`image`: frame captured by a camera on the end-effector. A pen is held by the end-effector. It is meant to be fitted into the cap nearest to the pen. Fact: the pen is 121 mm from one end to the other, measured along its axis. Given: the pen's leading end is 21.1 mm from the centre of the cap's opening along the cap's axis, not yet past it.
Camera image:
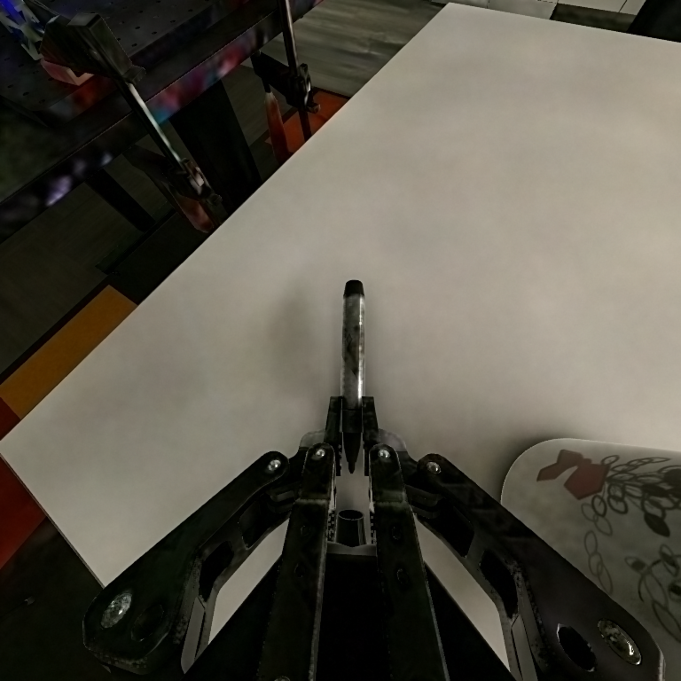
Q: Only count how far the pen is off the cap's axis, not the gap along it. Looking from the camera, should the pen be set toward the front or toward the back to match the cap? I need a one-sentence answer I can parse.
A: It should be set toward the back.
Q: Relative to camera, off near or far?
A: Near
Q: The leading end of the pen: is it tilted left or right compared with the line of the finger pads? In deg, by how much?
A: Left, 1.3°
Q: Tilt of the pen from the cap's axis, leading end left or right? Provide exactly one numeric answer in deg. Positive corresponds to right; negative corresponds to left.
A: 0.5
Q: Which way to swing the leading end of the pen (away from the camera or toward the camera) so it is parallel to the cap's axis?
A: Toward
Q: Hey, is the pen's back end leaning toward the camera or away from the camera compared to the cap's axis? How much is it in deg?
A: Toward, 7.5°
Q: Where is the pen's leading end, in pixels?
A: (351, 473)
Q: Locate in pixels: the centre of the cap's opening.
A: (350, 514)
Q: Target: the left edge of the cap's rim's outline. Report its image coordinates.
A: (338, 513)
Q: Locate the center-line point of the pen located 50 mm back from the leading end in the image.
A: (352, 386)
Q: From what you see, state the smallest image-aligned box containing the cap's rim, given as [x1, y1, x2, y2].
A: [338, 509, 362, 519]
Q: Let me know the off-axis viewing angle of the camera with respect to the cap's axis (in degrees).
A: 72.2°
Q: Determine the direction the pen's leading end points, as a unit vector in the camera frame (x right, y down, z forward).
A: [-0.03, 0.98, -0.22]
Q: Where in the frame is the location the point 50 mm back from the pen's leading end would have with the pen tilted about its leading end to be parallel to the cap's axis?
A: (353, 387)
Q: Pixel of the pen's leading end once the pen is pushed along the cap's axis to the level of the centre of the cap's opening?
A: (350, 517)
